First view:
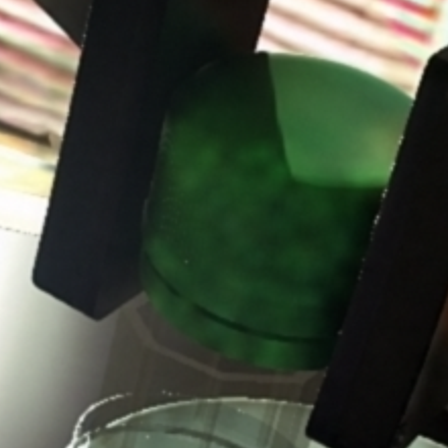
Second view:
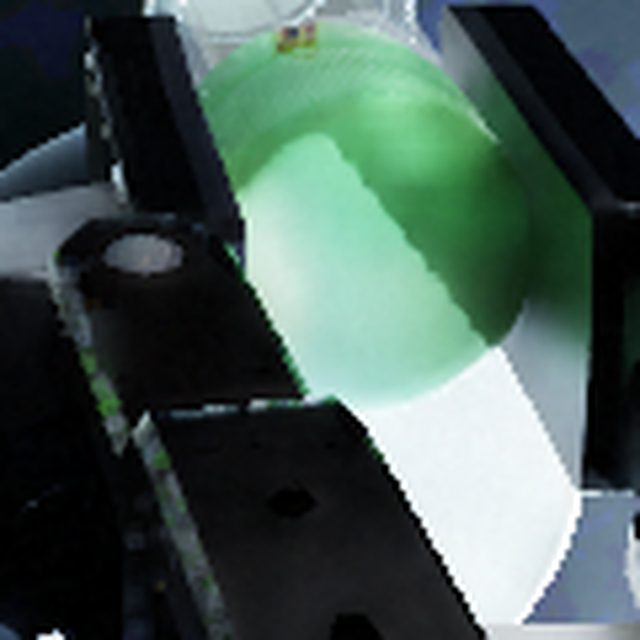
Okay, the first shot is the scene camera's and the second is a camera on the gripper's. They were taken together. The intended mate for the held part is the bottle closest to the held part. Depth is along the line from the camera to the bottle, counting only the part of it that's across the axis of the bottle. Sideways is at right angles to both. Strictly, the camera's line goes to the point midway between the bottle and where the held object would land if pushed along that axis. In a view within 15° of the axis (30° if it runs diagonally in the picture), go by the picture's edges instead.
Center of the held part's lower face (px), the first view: (269, 284)
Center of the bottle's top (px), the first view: (227, 330)
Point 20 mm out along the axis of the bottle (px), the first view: (277, 136)
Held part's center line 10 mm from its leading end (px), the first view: (291, 197)
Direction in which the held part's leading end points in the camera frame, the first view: [-0.16, 0.84, 0.53]
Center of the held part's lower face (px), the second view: (318, 167)
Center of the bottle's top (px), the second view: (330, 115)
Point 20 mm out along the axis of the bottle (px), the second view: (403, 257)
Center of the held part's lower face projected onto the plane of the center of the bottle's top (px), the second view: (301, 130)
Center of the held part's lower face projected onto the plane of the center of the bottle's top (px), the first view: (255, 337)
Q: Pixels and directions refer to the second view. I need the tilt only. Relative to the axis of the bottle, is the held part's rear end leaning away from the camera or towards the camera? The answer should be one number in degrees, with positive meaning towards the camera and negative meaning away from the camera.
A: 13
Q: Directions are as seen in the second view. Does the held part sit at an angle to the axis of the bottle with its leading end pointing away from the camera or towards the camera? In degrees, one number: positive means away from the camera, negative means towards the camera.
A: 13
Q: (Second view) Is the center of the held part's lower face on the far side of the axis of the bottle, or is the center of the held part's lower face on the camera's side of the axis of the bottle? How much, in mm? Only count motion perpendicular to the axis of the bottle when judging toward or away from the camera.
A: 0 mm
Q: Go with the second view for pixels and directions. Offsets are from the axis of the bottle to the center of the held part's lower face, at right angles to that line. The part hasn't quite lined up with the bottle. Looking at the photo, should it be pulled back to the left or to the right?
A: It should be pulled back to the right.
